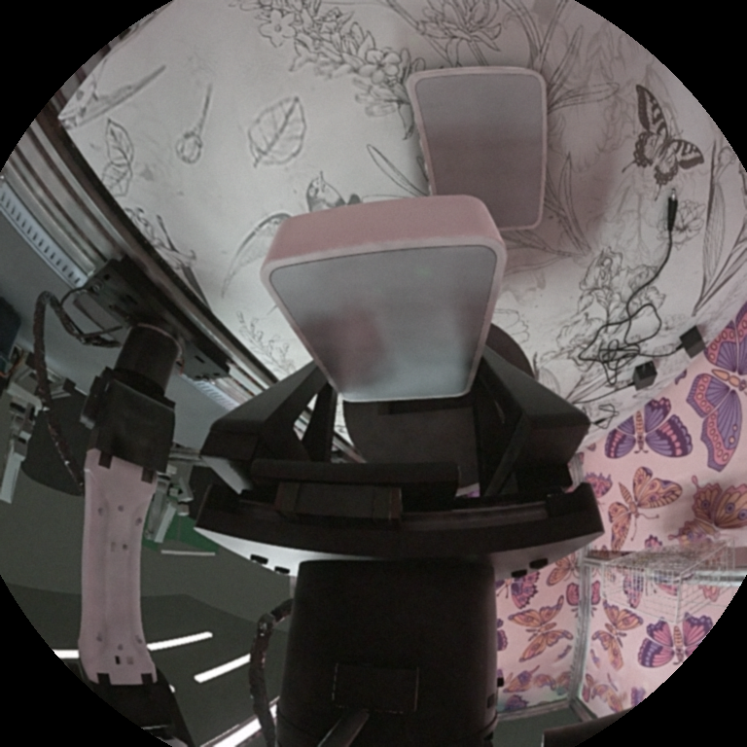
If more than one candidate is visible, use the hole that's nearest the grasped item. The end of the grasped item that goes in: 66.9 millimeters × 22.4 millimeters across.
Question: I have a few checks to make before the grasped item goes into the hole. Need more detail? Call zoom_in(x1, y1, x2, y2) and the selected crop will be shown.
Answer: zoom_in(200, 120, 570, 490)
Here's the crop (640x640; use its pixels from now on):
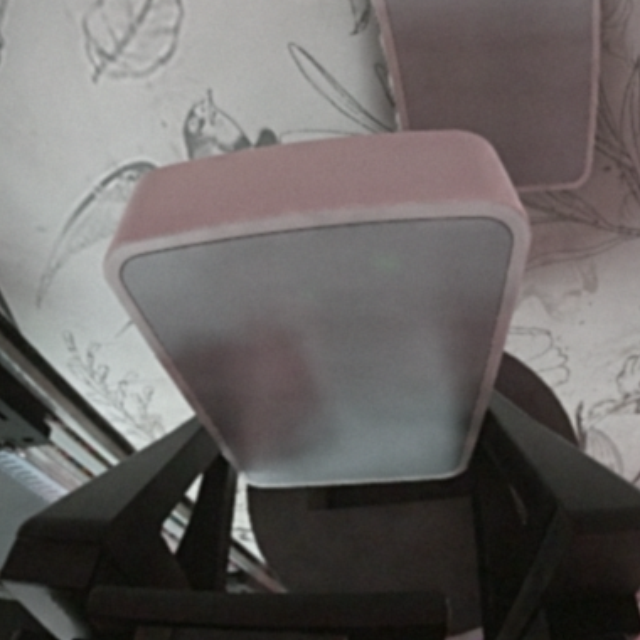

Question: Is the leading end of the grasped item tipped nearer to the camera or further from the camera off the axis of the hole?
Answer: further

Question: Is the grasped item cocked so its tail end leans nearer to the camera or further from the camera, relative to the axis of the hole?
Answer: nearer

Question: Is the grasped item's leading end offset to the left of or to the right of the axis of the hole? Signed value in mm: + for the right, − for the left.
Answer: -17

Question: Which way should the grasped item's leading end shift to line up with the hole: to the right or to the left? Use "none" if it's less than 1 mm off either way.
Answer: right

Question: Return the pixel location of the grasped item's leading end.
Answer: [353, 451]

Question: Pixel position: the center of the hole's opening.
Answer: [411, 463]

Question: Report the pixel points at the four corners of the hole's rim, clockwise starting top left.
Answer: [308, 439], [508, 417], [522, 490], [306, 511]

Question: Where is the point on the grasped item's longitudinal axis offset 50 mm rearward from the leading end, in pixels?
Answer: [337, 358]

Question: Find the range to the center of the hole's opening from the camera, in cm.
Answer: 17.2 cm

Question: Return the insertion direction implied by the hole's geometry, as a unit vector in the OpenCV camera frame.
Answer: [0.27, 0.48, 0.84]

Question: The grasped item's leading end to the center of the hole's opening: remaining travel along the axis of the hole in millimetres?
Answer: 18 mm

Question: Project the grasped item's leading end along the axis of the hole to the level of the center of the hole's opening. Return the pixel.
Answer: [362, 474]
